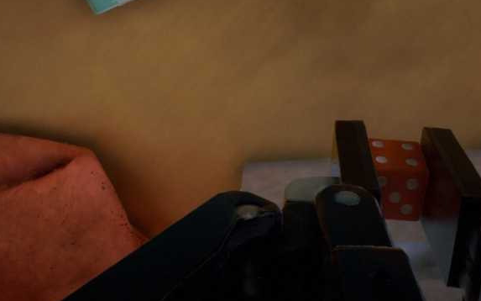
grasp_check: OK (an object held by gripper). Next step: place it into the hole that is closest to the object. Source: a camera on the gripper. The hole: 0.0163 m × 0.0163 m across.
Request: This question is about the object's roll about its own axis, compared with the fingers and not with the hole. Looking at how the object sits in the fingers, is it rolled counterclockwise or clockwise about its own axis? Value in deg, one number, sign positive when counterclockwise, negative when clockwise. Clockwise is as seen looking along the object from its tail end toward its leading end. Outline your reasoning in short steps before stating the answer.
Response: Across its leading end, its midline runs from (356,201) to (414,205)
Square in the fingers, that would run from (356,201) to (414,205)
So it's rolled about 0°
Final answer: 0
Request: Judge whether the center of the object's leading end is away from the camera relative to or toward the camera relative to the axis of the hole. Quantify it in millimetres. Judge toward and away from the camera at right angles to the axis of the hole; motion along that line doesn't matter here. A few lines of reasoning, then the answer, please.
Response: Leading end at (385,203), hole at (418,260)
Gap along the axis ≈ 16.7 mm
Pushed straight in, it lands at (386,257)
Its miss has a component of 0.9 px away from the camera
Scale that way ≈ 2.36 px/mm
Offset = 0.9 / 2.36 = 0.4 mm
Final answer: 0.4 mm away
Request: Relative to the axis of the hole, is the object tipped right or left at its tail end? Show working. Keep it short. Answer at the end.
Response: Leading end at (385,203)
10 mm back along its center line: (392,169)
If it were straight, that would be at (385,168)
The difference has a component of 6.7 px right
At about 4.12 px/mm, that's 6.7 / 4.12 = 1.6 mm
Its tail end leans asin(1.6 / 10) = 9° that way, so its leading end points left
Final answer: right
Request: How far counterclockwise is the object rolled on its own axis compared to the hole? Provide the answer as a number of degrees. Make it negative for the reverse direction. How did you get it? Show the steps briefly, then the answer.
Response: Across its leading end, its midline runs from (356,201) to (414,205)
Matched to the hole, that would run from (356,201) to (414,205)
So it's rolled about 0°
Final answer: 0
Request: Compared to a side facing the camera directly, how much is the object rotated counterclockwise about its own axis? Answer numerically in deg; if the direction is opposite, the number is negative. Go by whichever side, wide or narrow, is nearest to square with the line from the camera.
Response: 13
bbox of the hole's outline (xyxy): [383, 240, 457, 282]
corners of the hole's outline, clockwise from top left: (383,243), (443,240), (457,278), (391,282)
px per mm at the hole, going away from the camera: 2.4
